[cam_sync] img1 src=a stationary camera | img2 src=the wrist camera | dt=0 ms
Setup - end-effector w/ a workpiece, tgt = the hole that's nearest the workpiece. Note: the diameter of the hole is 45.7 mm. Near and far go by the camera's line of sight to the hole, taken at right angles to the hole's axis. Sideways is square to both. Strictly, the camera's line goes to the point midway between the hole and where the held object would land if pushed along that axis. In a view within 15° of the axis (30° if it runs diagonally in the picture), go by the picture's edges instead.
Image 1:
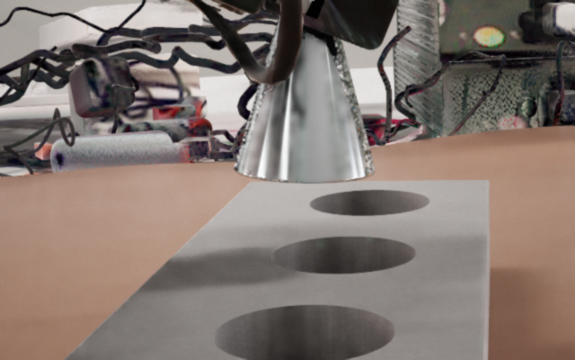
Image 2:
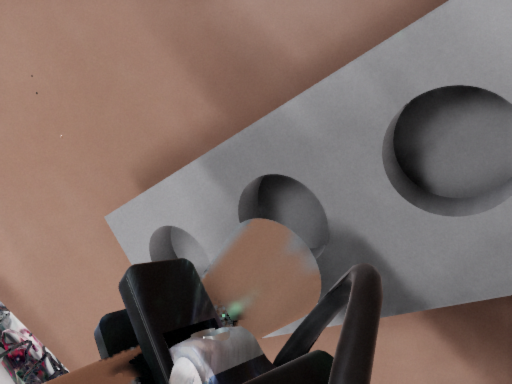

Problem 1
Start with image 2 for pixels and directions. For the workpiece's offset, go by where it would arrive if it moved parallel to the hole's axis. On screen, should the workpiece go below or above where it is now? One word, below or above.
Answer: above
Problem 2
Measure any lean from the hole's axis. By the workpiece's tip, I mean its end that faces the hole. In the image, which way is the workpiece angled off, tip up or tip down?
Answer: Tip down
